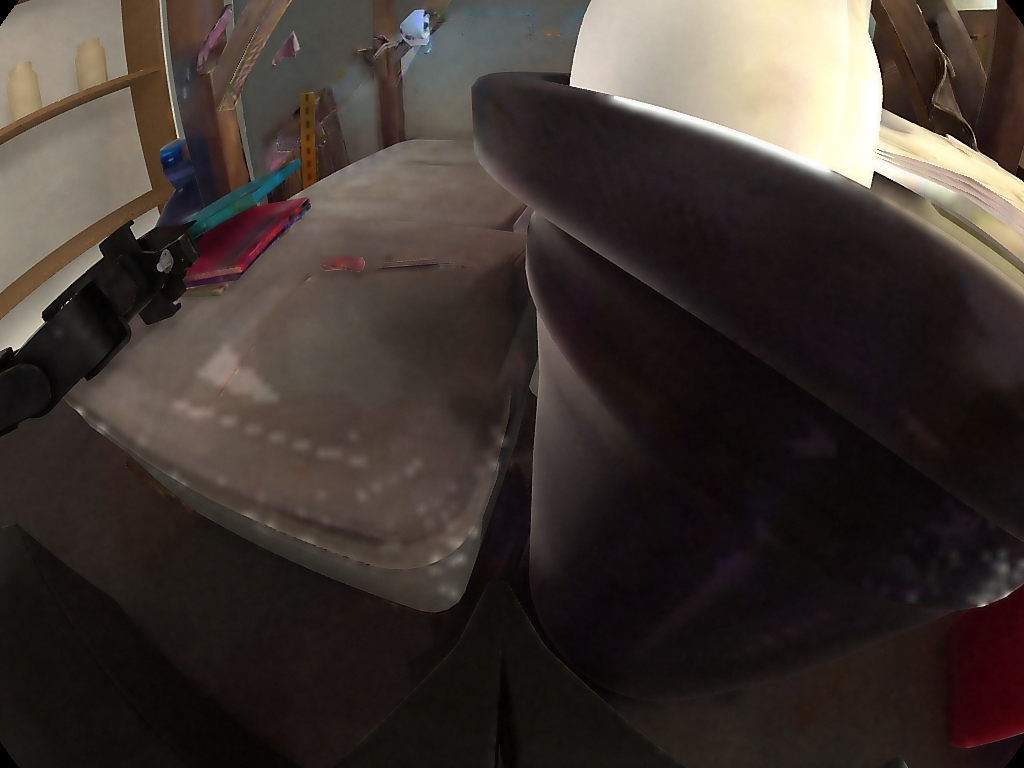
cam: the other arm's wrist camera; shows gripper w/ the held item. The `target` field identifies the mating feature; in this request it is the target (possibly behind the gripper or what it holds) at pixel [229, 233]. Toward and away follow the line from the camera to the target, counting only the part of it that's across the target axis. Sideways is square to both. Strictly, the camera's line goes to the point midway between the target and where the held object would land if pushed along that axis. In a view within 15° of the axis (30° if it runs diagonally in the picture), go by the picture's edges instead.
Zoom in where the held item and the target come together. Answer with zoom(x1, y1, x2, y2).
zoom(100, 60, 390, 350)
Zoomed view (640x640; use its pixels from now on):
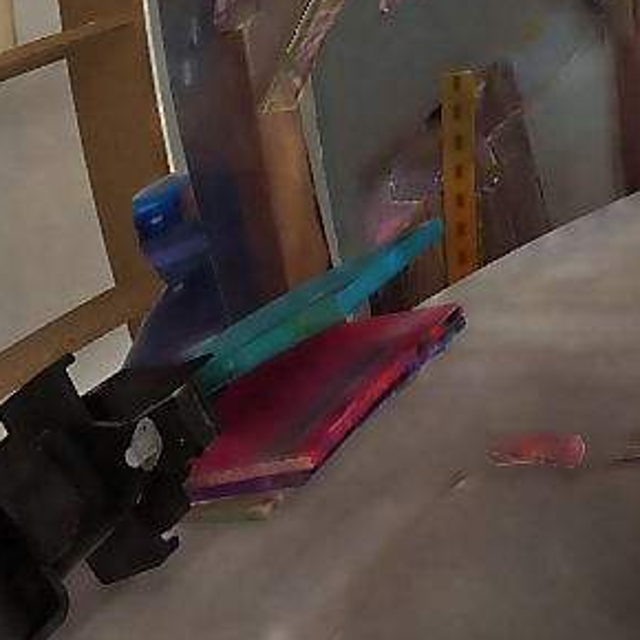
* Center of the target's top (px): (284, 383)
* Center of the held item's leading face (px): (278, 333)
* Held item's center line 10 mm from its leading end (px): (270, 318)
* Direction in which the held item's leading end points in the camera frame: [0.22, 0.72, 0.66]
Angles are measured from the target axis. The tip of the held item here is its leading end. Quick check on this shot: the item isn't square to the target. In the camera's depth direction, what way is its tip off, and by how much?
Toward the camera, 10°
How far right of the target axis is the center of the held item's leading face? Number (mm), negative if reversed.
3.9
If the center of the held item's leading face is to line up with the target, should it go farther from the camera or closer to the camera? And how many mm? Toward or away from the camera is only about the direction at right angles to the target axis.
Can't tell exactly from this view: somewhere between 1.0 mm closer and 18.0 mm farther. A closer look or another angle would help.
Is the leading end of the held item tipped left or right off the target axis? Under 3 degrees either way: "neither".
Right
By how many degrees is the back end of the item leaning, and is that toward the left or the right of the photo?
11°, toward the left.
